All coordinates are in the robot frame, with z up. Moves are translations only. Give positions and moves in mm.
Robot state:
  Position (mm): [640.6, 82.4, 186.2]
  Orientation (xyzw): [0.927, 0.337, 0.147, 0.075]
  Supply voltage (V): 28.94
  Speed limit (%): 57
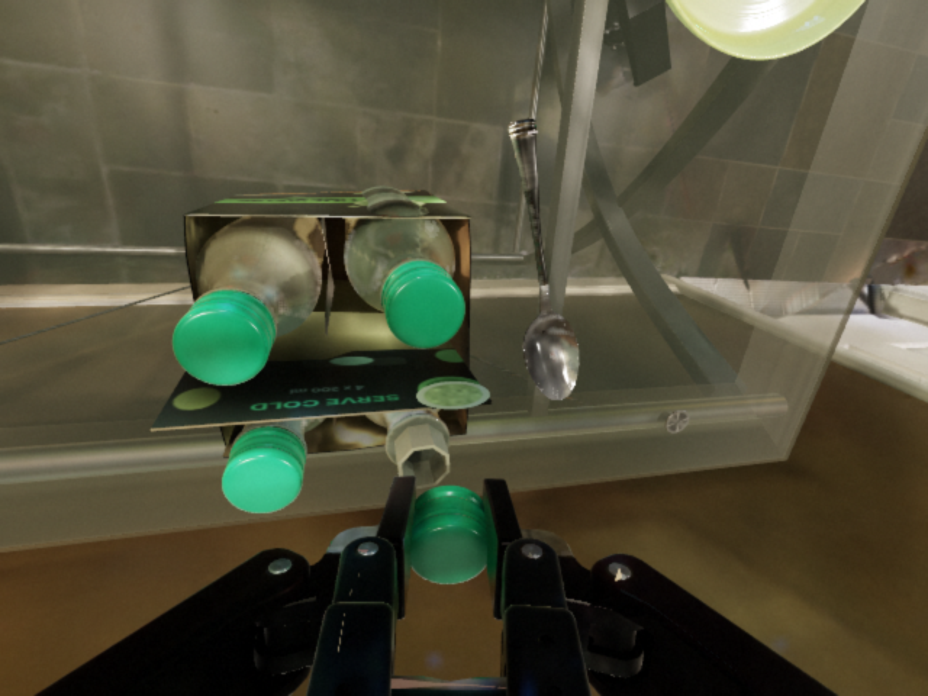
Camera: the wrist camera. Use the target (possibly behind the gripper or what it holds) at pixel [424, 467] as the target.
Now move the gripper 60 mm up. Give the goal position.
[640.6, 82.4, 246.2]

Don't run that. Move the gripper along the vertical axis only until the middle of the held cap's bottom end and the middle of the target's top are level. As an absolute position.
[640.6, 82.4, 163.9]
